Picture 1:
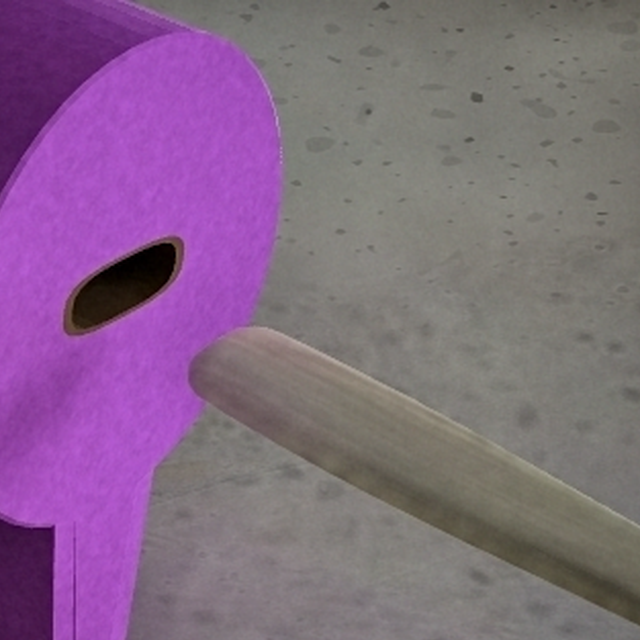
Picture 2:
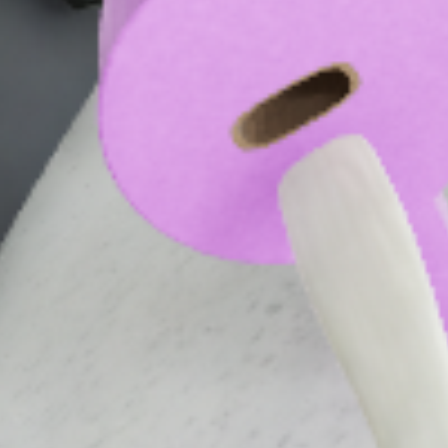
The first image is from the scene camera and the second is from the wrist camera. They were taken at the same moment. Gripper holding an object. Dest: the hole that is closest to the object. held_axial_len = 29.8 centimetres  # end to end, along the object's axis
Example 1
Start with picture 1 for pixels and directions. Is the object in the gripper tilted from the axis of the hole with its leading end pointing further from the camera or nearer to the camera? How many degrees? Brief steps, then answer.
If it were straight, the object would be seen about 60° from end-on
It's seen about 64° from end-on
Its back end leans 64 - 60 = 4° further from the camera, so its leading end points nearer to the camera
=> nearer, 4°
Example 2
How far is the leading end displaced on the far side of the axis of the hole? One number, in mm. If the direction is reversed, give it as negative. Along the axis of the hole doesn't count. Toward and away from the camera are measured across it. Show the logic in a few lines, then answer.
Picture 1: leading end at (212, 349), hole at (124, 285)
Picture 2: leading end at (319, 156), hole at (294, 106)
Let g be the gap along the axis, d the offset away from picture 1's camera, and s the offset downward in picture 1
s ≈ 3.1 mm
In picture 1 it looks 14.5 mm out along the axis: 0.85 g + 0.53 d = 14.5
In picture 2 it looks 2.4 mm across the axis (right is positive): 0.97 d - 0.25 s = 2.4
Solving: g = 15.0 mm, d = 3.3 mm
=> 3.3
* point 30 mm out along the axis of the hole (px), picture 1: (298, 364)
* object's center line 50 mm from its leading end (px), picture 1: (515, 513)
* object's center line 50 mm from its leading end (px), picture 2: (378, 319)
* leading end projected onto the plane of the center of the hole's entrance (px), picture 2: (310, 120)
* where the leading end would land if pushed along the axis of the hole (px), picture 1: (126, 310)
